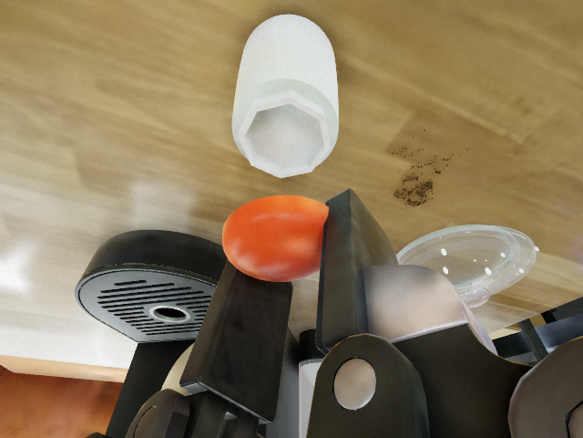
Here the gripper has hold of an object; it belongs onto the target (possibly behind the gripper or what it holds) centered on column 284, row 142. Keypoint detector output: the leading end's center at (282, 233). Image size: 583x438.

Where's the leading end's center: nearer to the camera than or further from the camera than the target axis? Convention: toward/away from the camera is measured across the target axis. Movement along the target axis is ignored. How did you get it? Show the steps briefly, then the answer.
Leading end at (282, 233), target at (284, 142)
Gap along the axis ≈ 18.3 mm
Pushed straight on, it lands at (284, 185)
Its miss has a component of 42.5 px further from the camera
Scale that way ≈ 2.92 px/mm
Offset = 42.5 / 2.92 = 14.6 mm
Answer: further

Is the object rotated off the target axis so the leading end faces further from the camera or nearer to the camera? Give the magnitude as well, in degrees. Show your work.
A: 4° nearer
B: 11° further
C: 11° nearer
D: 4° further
Leading end at (282, 233)
10 mm back along its center line: (284, 268)
If it were straight, that would be at (280, 266)
The difference has a component of 1.7 px further from the camera
At about 2.35 px/mm, that's 1.7 / 2.35 = 0.7 mm
Its tail end leans asin(0.7 / 10) = 4° that way, so its leading end points nearer to the camera
Answer: A

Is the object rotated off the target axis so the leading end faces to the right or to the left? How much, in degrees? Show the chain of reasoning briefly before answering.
Leading end at (282, 233)
10 mm back along its center line: (284, 268)
If it were straight, that would be at (280, 266)
The difference has a component of 3.8 px to the right
At about 4.32 px/mm, that's 3.8 / 4.32 = 0.9 mm
Its tail end leans asin(0.9 / 10) = 5° that way, so its leading end points to the left
Answer: left, 5°

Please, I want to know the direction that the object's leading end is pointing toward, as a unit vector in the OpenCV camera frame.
[-0.07, -0.79, 0.61]
